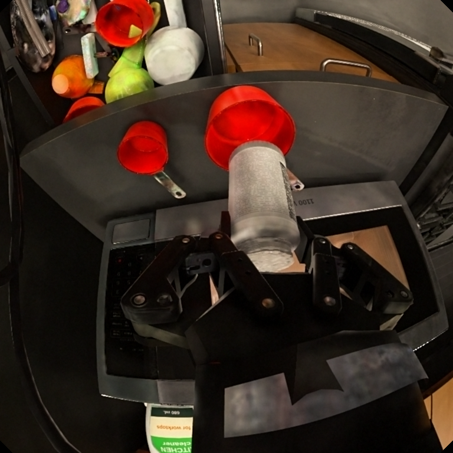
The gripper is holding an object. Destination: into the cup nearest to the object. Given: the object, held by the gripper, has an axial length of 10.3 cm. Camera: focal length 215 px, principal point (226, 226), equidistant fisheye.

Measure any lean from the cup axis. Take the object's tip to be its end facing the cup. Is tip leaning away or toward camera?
away
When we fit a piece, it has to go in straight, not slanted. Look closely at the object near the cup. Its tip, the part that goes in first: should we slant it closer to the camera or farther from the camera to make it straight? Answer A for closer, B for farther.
A
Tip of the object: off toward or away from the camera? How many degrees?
Away, 4°
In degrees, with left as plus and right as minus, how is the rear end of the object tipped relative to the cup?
+7°
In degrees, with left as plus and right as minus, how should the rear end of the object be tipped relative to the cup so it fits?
-7°
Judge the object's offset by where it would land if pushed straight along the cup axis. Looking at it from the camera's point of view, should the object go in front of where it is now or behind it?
front
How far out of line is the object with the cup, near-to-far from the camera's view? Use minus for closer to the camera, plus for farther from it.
+7.6 mm
